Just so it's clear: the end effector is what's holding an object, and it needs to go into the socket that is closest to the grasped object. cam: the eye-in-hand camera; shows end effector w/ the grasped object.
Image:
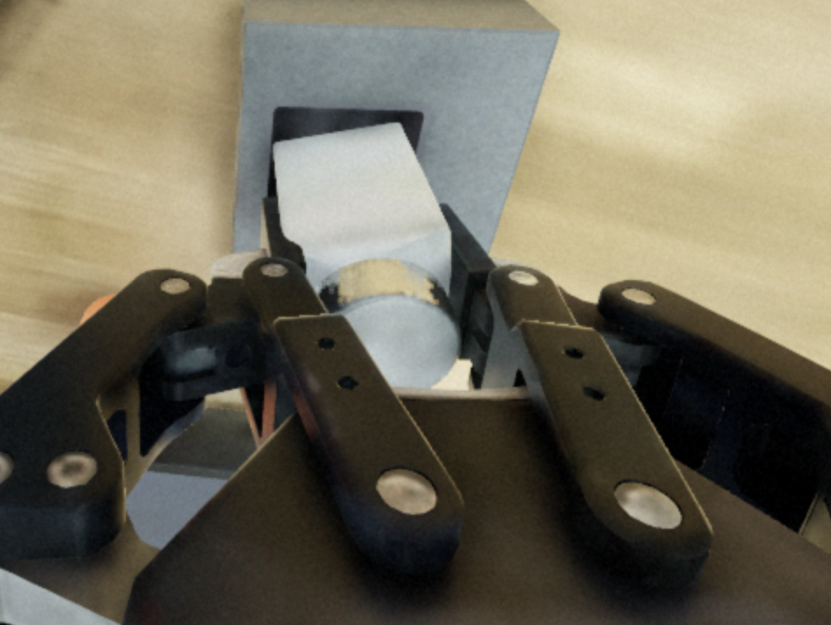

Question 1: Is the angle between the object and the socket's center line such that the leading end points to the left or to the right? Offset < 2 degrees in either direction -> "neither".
neither
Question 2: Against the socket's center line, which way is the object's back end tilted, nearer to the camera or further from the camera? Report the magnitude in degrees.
Nearer, 1.1 degrees
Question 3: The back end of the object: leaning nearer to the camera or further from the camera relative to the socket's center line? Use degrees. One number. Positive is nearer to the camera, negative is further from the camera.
1.1
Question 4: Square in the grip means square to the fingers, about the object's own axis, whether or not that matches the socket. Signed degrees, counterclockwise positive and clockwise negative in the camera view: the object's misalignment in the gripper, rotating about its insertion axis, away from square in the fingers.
12.3°
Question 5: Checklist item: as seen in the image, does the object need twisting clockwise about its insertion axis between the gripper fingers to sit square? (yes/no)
Yes
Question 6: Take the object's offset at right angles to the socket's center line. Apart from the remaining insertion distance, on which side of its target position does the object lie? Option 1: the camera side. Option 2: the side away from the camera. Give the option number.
2
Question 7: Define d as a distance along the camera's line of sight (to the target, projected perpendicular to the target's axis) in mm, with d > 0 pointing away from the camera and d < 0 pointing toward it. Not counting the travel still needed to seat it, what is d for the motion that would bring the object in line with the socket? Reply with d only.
-2.3
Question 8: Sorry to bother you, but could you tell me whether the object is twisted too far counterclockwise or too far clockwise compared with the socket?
Counterclockwise
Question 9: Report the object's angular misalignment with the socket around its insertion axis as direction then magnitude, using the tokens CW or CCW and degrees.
CCW 12.9
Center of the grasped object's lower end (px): (341, 183)
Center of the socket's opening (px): (340, 172)
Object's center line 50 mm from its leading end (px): (372, 304)
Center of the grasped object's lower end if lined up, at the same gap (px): (341, 177)
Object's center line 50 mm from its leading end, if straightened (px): (372, 307)
